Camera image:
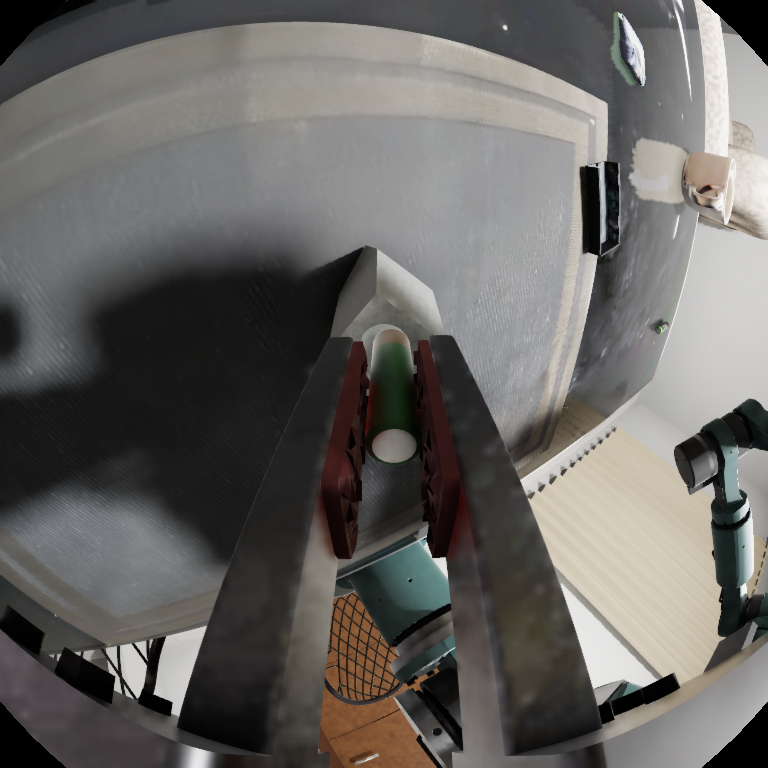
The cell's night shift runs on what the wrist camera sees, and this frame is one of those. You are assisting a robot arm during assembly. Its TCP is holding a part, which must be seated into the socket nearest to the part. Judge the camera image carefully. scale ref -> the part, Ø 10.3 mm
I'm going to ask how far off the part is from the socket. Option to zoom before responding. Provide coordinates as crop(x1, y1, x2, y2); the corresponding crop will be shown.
crop(240, 230, 450, 440)
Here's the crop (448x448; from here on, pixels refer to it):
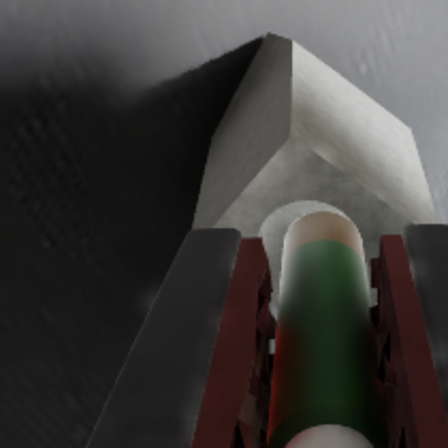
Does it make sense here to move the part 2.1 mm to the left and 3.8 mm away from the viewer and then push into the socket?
No. Swing the part's rear end 10.8° away from the viewer, pivoting on its leading end. Then make that move, and guide it straight in.
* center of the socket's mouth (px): (307, 243)
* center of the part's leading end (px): (322, 241)
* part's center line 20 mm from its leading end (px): (324, 315)
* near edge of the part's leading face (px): (321, 206)
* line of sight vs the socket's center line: 34.3°
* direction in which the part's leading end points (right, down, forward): [0.01, -0.50, 0.86]
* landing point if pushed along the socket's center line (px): (321, 220)
